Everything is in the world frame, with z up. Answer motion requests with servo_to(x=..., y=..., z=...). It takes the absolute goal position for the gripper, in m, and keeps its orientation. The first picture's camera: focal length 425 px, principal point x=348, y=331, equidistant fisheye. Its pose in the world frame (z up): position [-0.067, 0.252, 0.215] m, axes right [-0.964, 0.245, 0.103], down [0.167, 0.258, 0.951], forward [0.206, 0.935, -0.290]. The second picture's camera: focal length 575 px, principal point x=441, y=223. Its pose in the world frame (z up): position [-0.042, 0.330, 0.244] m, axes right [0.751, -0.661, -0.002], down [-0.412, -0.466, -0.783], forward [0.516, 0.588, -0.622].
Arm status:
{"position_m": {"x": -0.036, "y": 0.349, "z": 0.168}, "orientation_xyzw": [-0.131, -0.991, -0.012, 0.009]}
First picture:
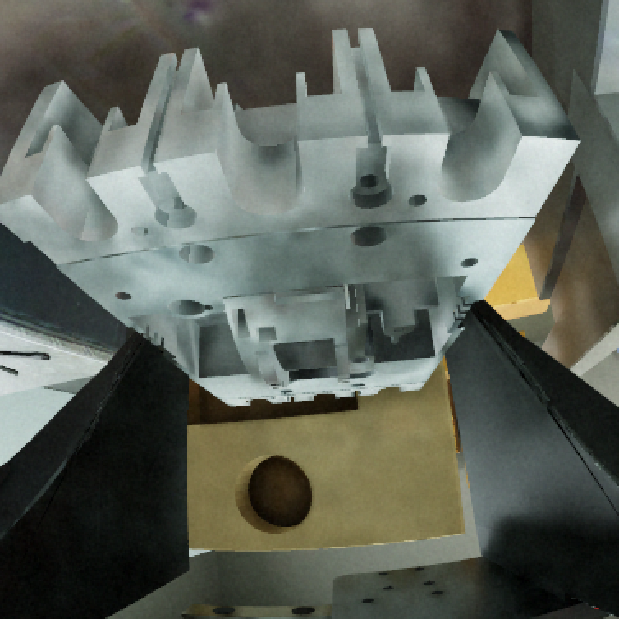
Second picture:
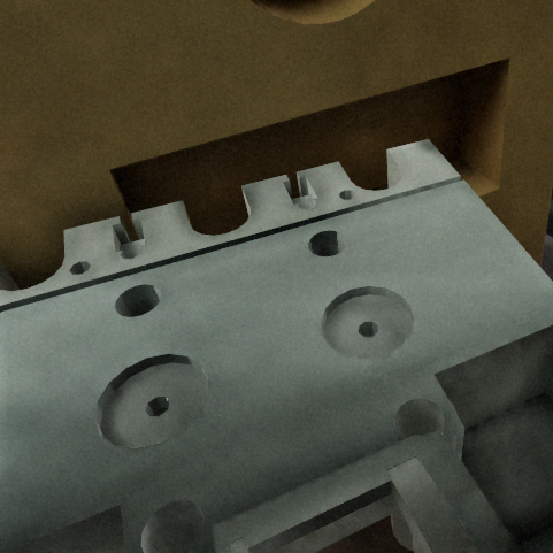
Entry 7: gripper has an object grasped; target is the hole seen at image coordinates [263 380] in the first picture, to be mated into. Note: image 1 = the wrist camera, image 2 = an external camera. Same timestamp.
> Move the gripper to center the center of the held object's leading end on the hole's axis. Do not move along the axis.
servo_to(x=-0.010, y=0.345, z=0.172)
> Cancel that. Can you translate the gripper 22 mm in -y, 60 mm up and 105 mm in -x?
servo_to(x=-0.141, y=0.327, z=0.228)
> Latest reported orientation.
[-0.131, -0.991, -0.012, 0.009]
